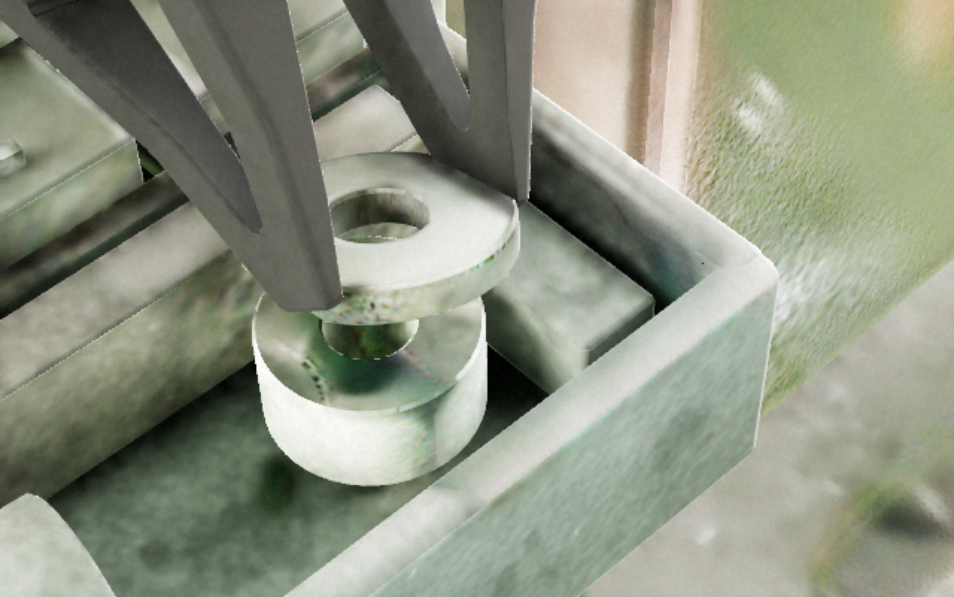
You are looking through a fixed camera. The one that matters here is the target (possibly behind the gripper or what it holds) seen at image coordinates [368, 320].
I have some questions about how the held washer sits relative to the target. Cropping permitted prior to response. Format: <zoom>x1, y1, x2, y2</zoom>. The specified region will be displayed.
<zoom>90, 40, 640, 590</zoom>
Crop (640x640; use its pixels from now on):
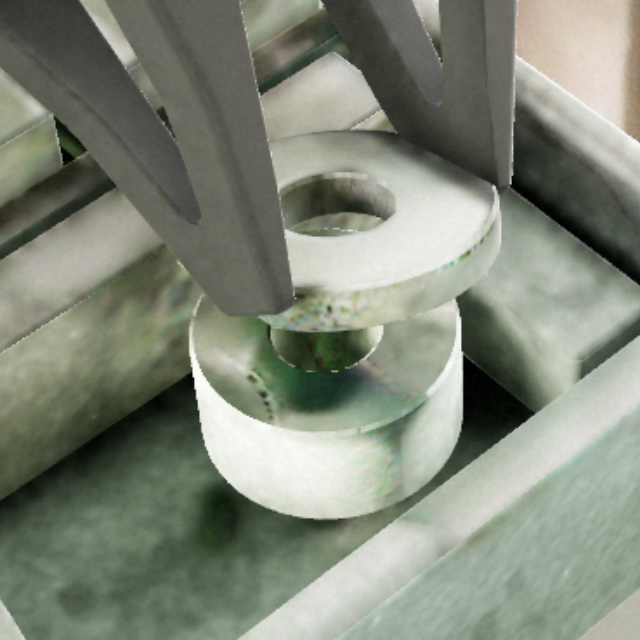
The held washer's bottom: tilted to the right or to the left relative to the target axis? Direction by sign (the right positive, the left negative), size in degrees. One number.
1
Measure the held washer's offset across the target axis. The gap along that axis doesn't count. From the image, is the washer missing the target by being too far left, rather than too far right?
No
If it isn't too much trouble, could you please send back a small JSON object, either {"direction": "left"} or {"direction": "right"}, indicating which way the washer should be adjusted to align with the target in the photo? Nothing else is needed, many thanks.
{"direction": "left"}
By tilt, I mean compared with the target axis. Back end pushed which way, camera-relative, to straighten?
Toward the camera.
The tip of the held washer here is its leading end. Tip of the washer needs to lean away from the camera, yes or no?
Yes
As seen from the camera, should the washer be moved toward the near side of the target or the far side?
near
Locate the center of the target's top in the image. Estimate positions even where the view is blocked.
(324, 327)
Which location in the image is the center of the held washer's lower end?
(339, 246)
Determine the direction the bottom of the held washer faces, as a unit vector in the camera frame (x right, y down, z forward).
[0.06, 0.85, 0.52]
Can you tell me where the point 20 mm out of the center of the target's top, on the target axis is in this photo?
(316, 234)
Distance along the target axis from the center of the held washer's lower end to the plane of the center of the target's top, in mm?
16 mm
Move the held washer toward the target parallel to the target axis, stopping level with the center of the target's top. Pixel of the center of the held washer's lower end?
(345, 322)
